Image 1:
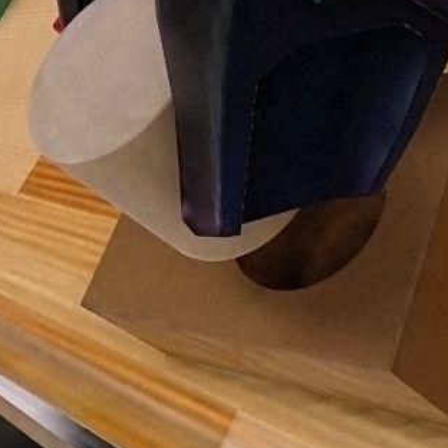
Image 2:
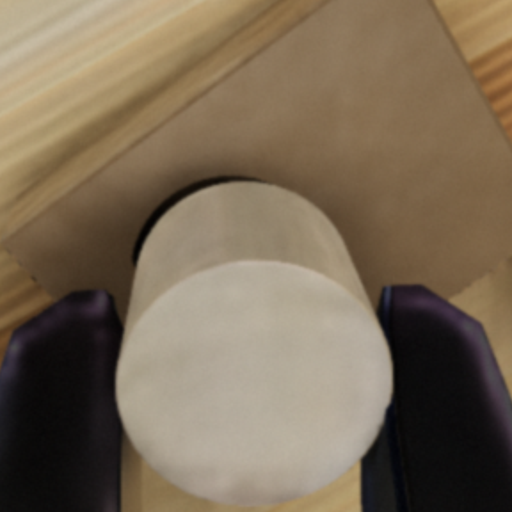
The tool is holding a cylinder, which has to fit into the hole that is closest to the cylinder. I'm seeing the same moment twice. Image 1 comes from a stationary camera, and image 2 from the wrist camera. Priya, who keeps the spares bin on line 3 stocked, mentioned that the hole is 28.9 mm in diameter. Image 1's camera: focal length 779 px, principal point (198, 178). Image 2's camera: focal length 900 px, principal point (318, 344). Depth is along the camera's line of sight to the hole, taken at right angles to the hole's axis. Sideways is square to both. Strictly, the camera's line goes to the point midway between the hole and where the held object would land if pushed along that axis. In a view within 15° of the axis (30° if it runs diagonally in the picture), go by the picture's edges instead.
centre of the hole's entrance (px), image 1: (304, 208)
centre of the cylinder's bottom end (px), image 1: (235, 175)
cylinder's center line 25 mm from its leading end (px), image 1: (132, 84)
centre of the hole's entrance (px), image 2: (230, 272)
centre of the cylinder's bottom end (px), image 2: (245, 285)
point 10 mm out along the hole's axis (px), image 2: (239, 296)
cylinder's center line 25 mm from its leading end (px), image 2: (254, 371)
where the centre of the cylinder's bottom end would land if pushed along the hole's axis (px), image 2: (231, 251)
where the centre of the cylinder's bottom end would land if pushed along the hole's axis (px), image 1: (288, 222)
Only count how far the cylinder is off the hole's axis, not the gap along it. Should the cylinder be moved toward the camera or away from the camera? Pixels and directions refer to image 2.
away from the camera
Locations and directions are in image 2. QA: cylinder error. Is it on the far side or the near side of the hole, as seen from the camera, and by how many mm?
Near side, 3.1 mm
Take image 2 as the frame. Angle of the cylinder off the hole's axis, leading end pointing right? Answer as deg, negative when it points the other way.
5
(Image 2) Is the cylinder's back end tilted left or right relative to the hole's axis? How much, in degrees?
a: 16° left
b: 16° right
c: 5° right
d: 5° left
d
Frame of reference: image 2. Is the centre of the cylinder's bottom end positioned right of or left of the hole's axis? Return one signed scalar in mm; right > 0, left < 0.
1.2
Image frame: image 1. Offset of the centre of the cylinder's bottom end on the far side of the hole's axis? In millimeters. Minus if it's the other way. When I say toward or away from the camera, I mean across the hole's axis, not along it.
0.5
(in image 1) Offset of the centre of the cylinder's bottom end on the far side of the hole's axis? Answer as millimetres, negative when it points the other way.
0.5
